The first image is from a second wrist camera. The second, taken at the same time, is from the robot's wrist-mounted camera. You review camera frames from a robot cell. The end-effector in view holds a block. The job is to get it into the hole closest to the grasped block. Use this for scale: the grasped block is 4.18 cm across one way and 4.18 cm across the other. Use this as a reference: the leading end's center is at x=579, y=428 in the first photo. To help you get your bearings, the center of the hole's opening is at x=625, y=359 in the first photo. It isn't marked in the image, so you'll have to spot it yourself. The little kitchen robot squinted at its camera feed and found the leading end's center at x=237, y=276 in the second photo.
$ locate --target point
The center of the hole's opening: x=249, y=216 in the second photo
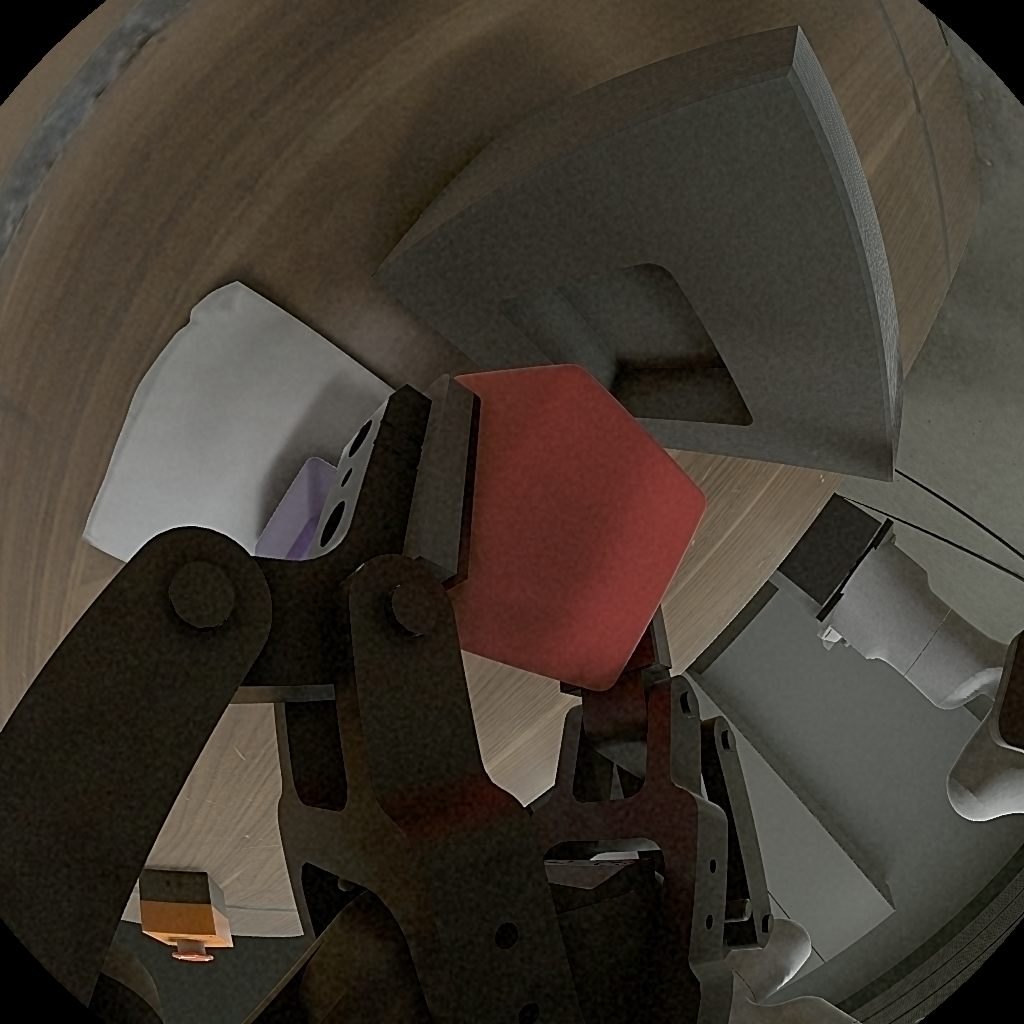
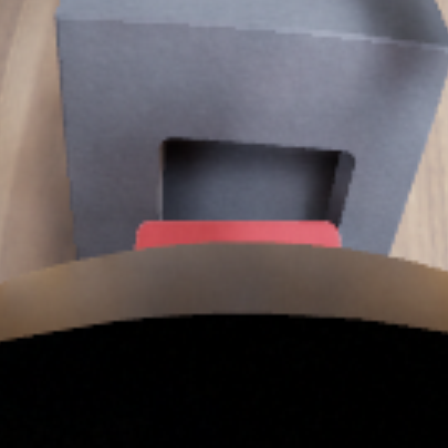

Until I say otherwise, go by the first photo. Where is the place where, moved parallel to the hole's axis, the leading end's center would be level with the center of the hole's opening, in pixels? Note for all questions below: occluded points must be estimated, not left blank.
x=618, y=350

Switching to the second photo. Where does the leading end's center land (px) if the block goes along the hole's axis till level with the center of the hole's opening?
x=238, y=215

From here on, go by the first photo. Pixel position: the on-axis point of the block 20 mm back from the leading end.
x=529, y=519

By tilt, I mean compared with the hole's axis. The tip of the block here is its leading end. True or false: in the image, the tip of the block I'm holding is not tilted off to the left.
True

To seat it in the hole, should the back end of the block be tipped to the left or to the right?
right

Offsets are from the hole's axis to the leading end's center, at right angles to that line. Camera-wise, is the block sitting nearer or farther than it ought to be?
nearer

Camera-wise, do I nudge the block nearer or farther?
farther

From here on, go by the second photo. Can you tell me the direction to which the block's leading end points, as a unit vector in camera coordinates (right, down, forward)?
[0.02, -0.82, 0.57]

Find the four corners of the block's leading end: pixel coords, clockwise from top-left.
x=139, y=215, x=336, y=216, x=317, y=326, x=155, y=325

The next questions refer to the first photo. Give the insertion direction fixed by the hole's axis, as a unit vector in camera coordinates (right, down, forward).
[0.45, -0.88, 0.14]

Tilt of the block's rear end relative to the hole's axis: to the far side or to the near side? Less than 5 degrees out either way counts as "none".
none

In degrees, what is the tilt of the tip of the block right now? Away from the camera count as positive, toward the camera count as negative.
-3.7°

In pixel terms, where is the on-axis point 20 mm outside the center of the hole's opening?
x=587, y=437

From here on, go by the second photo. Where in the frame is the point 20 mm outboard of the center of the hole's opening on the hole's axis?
x=249, y=277

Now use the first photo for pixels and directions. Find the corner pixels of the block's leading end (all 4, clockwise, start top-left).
x=454, y=371, x=580, y=355, x=713, y=497, x=579, y=466

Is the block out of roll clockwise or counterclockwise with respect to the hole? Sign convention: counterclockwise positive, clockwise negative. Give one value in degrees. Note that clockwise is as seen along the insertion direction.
4.5
